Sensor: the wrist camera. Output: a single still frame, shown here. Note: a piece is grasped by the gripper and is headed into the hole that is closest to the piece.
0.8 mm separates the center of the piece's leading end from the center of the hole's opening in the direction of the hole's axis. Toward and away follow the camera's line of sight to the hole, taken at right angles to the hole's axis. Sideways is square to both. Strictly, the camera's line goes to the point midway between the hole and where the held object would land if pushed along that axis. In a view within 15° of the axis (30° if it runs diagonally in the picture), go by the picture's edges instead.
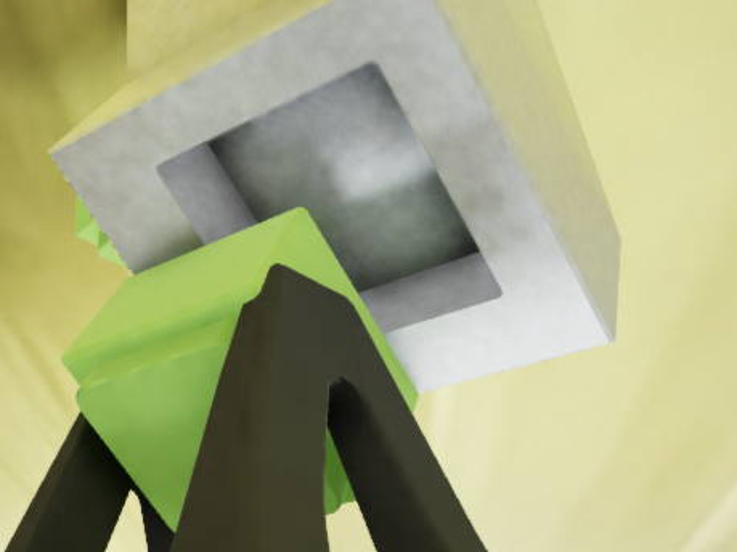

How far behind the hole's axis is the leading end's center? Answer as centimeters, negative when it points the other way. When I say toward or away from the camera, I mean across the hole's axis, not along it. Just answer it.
1.96

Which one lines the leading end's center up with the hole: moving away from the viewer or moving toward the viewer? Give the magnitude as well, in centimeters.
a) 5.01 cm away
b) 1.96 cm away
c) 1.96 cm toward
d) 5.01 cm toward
c

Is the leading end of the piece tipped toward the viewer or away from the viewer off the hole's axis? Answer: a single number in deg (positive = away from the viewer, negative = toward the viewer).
-0.2

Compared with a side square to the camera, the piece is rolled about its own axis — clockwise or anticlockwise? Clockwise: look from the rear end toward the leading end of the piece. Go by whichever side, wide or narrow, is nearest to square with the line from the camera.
clockwise

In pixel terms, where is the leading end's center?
(268, 336)

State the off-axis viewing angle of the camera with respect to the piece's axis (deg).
41.2°

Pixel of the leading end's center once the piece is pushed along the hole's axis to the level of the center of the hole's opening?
(269, 333)
